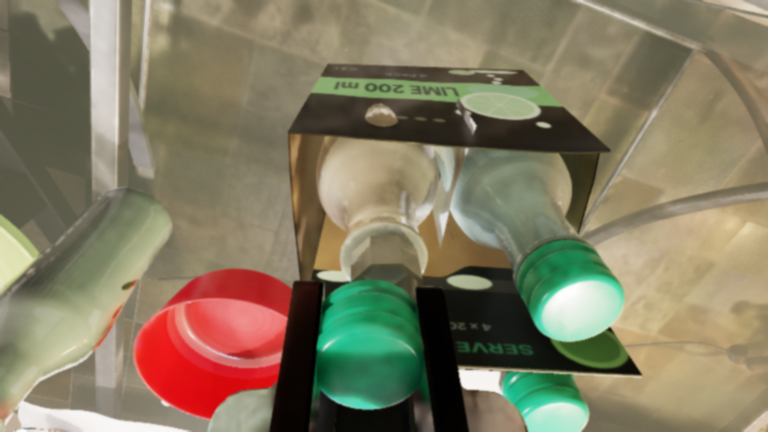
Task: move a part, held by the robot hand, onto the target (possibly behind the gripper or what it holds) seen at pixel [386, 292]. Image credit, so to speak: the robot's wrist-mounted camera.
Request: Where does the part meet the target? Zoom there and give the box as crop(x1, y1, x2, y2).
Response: crop(270, 200, 480, 410)
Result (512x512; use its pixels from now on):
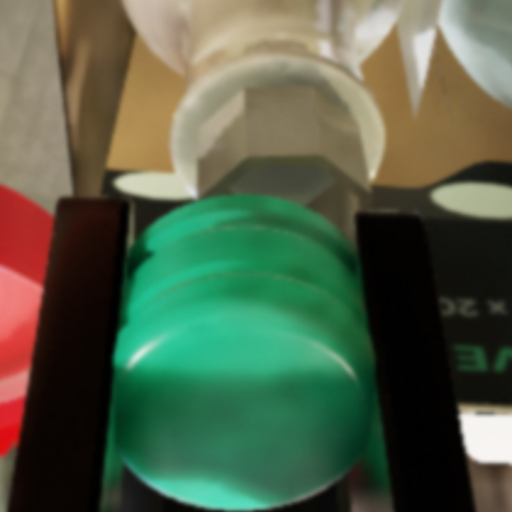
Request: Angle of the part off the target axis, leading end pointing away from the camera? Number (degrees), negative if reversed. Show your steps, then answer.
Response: Leading end at [241, 294]
10 mm back along its center line: [242, 366]
If it were straight, that would be at [243, 371]
The difference has a component of 4.5 px toward the camera
At about 7.53 px/mm, that's 4.5 / 7.53 = 0.6 mm
Its back end leans asin(0.6 / 10) = 3° that way, so its leading end points away from the camera
Answer: 3
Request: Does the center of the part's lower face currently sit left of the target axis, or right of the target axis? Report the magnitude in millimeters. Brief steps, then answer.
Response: Leading end at [241, 294], target at [284, 225]
Gap along the axis ≈ 10.2 mm
Pushed straight on, it lands at [240, 228]
Its miss has a component of 44.4 px left
Scale that way ≈ 9.13 px/mm
Offset = 44.4 / 9.13 = 4.9 mm
Answer: Left, 4.9 mm
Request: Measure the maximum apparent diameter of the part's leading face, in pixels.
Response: 252 px
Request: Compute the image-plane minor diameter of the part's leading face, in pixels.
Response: 196 px
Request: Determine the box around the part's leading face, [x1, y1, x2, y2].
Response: [115, 192, 366, 387]
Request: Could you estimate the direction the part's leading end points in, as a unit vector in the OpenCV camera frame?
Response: [-0.04, -0.46, 0.89]
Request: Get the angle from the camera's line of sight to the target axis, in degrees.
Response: 41 degrees
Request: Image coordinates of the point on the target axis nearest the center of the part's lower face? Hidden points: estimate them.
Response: [289, 291]
